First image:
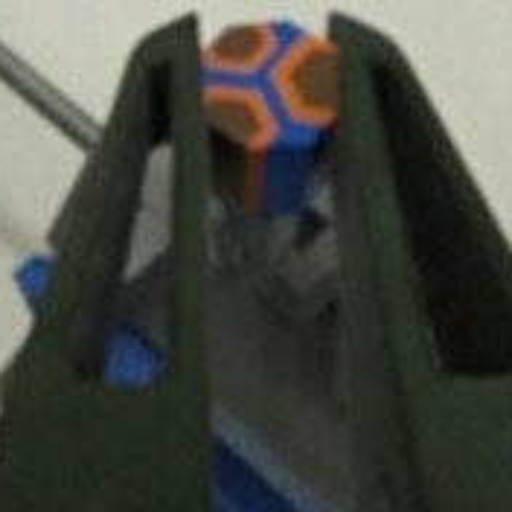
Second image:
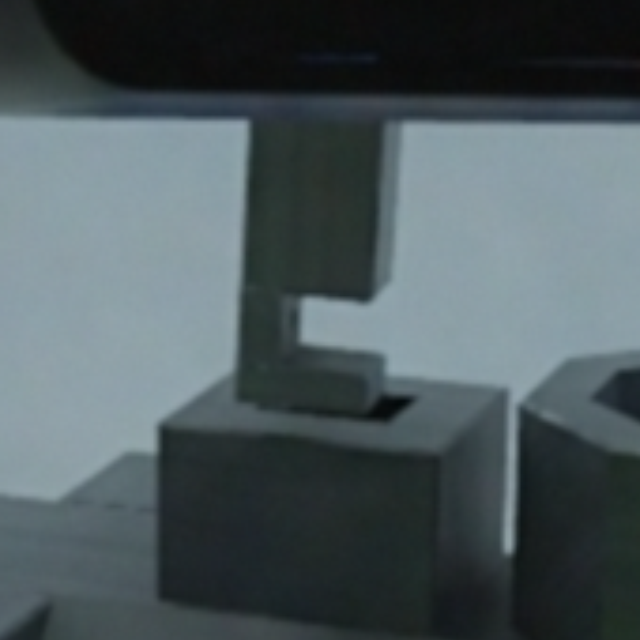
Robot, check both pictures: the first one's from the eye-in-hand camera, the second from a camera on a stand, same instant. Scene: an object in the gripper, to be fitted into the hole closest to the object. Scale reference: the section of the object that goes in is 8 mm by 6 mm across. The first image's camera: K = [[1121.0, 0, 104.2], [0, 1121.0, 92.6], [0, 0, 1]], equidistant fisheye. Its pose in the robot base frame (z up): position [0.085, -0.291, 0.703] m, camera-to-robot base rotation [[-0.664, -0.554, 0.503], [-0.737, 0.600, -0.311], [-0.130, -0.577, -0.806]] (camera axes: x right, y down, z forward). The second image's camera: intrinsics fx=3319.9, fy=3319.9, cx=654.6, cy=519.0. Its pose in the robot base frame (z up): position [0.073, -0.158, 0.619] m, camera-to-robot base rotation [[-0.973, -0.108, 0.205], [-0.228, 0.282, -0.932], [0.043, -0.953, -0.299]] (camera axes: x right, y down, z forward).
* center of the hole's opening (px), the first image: (294, 220)
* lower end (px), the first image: (257, 256)
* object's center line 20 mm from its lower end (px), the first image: (262, 184)
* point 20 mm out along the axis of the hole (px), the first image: (297, 143)
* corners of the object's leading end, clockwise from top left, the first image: (247, 225), (293, 257), (266, 288), (220, 255)
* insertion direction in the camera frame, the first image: [0.13, 0.58, 0.81]
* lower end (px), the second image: (309, 398)
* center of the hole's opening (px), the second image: (337, 403)
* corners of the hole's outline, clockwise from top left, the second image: (252, 409), (288, 383), (421, 397), (388, 424)
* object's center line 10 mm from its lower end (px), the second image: (319, 234)
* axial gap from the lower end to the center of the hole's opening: 2.7 mm
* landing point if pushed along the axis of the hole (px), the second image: (308, 442)
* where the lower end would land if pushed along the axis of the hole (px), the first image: (257, 265)
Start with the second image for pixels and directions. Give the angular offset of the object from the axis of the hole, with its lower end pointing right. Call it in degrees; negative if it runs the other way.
-3
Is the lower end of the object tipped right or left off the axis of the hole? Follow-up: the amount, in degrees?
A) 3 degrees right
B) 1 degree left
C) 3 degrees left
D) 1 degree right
C
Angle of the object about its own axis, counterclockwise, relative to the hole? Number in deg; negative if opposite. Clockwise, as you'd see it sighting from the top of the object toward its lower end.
+6
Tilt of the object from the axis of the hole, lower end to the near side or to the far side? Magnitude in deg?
0 degrees
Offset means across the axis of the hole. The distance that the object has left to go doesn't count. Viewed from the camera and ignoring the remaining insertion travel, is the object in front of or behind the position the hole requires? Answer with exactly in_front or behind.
in_front
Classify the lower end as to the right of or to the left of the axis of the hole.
left
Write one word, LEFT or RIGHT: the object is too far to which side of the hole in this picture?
LEFT
